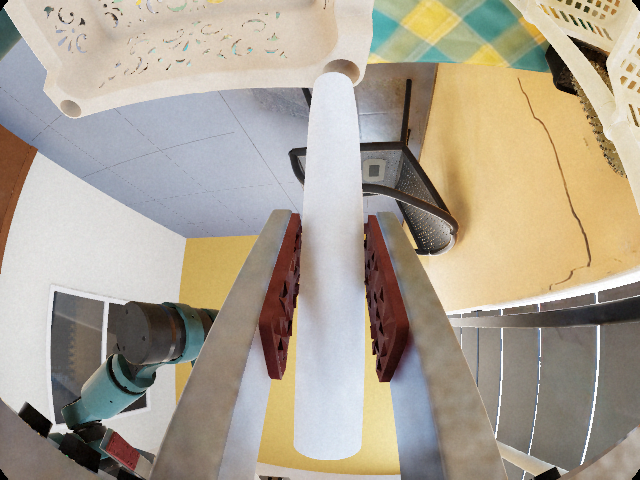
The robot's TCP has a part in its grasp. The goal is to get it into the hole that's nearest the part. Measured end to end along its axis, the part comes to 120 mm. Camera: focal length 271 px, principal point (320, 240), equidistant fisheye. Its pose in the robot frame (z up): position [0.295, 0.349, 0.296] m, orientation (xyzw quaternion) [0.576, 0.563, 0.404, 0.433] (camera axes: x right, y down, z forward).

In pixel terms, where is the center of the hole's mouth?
(341, 73)

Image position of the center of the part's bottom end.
(333, 86)

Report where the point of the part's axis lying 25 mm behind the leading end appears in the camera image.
(333, 133)

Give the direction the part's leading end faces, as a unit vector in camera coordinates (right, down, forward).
[0.03, -0.95, 0.30]

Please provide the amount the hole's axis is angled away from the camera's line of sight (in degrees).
37.5

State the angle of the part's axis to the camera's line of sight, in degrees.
40.2

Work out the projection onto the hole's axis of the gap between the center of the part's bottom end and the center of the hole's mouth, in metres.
0.0136

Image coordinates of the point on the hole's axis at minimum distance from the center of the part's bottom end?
(341, 93)

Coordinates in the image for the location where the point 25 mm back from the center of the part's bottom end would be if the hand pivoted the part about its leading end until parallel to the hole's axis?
(333, 133)

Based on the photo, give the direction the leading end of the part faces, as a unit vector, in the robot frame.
[0.00, 0.00, -1.00]

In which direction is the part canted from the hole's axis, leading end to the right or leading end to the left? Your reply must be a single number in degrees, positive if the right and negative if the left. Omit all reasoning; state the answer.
0.3

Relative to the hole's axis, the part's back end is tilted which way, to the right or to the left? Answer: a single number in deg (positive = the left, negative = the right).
0.3

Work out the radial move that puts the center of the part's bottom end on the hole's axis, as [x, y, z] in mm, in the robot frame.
[3.9, 3.4, 0.0]

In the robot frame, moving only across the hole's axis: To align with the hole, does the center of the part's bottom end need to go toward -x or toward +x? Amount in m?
0.0039 m +x

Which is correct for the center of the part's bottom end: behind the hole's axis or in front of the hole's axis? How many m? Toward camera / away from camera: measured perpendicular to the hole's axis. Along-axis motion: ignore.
0.0040 m in front

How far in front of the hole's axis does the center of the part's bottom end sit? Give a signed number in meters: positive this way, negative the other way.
0.0040

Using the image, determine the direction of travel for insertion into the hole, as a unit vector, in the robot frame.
[0.00, 0.00, -1.00]

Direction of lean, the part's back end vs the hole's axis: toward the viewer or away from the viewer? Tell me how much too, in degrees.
0.0 degrees

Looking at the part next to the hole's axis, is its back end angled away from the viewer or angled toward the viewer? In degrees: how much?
0.0 degrees

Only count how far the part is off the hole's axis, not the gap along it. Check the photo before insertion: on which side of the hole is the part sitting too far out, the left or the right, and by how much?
The left, 3.3 mm
